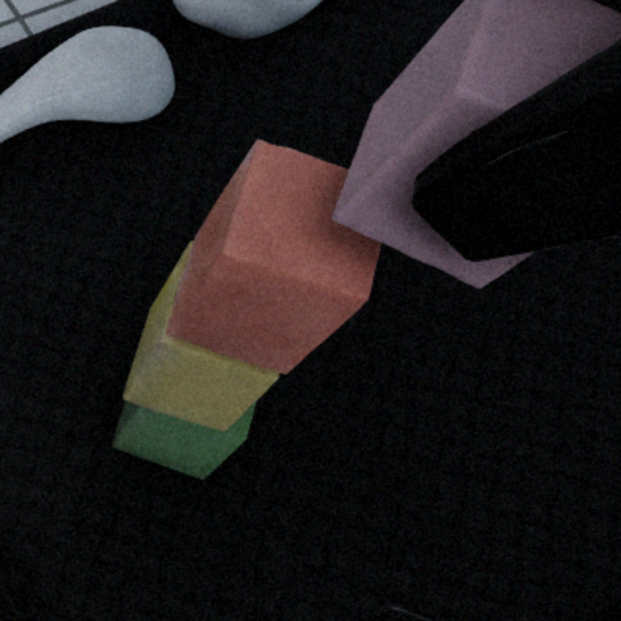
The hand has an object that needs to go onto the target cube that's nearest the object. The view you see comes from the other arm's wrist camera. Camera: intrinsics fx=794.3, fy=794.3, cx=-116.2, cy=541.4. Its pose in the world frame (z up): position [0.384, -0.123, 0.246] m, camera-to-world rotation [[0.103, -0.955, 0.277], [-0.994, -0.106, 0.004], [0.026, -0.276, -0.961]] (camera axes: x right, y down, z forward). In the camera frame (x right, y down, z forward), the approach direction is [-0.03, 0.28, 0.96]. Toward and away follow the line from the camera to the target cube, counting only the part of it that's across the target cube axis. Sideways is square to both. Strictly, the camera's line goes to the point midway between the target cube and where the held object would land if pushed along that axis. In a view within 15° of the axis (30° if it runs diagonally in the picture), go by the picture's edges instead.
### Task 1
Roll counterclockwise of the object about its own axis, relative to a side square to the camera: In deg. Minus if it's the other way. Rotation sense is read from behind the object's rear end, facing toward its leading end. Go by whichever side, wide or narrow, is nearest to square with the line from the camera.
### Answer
22

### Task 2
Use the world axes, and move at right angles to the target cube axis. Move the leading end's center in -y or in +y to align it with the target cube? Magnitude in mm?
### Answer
16 mm +y

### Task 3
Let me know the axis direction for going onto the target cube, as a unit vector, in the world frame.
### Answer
[0.00, 0.00, -1.00]

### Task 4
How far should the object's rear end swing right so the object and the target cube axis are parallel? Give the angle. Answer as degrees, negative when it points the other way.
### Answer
-3

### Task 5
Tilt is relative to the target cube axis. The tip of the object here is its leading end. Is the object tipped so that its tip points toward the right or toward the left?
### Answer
Its tip points toward the left.

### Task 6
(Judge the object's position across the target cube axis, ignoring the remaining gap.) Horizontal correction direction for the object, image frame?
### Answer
left

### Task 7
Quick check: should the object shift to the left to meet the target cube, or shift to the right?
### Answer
It should shift to the left.

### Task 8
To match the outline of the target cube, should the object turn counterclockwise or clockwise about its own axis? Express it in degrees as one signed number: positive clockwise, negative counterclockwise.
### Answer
-6

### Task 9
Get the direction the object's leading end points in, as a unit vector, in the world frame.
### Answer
[0.00, 0.07, -1.00]
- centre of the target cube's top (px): (311, 215)
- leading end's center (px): (424, 195)
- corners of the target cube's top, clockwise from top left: (255, 135), (398, 180), (371, 299), (221, 251)
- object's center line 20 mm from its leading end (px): (503, 122)
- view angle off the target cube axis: 46°
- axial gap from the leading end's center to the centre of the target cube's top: 15 mm
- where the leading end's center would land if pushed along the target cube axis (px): (380, 240)
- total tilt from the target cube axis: 4°
